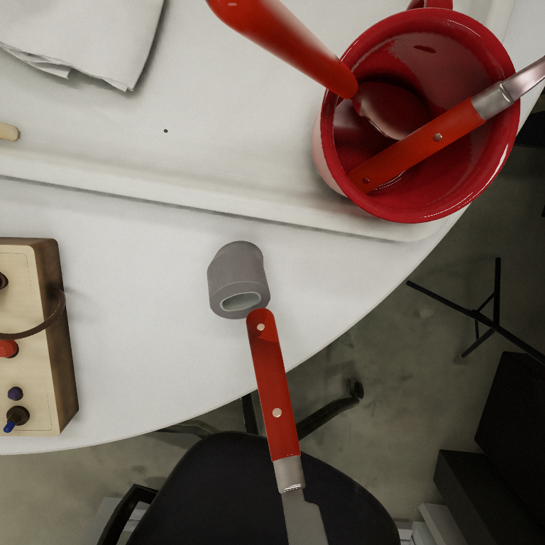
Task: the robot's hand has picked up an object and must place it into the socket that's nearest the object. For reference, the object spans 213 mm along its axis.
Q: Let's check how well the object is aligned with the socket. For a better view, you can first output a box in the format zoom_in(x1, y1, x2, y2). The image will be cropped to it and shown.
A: zoom_in(180, 250, 330, 400)
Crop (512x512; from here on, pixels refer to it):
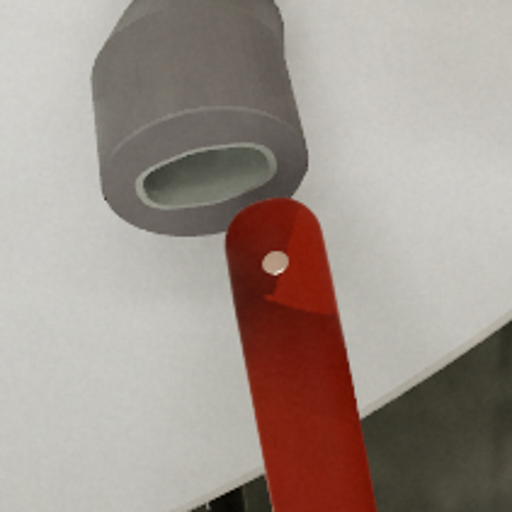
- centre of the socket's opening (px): [206, 176]
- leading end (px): [266, 203]
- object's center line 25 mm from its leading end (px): [288, 320]
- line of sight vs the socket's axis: 53 deg
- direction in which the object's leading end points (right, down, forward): [-0.18, -0.73, 0.65]
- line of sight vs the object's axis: 55 deg
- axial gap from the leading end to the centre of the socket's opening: 4.3 mm
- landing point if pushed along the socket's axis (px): [262, 185]

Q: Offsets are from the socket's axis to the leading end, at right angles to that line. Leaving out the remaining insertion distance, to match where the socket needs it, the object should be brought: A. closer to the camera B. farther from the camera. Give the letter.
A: A
